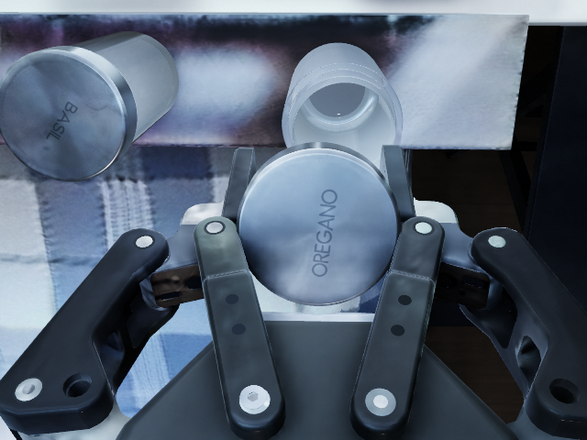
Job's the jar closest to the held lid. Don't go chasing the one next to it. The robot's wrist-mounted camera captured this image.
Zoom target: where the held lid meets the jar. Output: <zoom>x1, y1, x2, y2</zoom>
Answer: <zoom>170, 0, 520, 350</zoom>
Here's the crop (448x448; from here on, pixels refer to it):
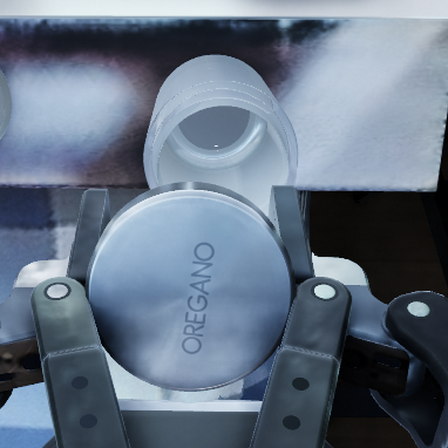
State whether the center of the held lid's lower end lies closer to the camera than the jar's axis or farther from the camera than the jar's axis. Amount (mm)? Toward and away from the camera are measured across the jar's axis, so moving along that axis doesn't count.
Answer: farther, 15.5 mm
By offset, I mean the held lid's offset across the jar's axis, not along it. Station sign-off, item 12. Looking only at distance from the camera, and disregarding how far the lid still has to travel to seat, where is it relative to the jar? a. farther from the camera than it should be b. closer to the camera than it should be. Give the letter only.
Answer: a
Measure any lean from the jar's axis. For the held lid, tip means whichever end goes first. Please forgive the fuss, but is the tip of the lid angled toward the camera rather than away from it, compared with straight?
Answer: No
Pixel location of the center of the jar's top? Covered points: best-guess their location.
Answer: x=222, y=172
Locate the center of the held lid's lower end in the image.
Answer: x=189, y=278
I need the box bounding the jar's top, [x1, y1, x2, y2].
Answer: [148, 96, 297, 242]
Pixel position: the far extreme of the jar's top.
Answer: x=227, y=242
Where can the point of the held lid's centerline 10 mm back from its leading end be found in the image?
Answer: x=190, y=291
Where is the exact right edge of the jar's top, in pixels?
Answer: x=297, y=165
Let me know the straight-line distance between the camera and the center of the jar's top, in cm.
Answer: 20.3 cm
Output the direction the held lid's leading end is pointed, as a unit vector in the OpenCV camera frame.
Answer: [0.03, -0.28, 0.96]
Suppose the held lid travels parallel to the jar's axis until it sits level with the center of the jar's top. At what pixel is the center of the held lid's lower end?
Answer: x=189, y=231
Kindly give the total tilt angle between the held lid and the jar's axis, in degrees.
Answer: 6 degrees
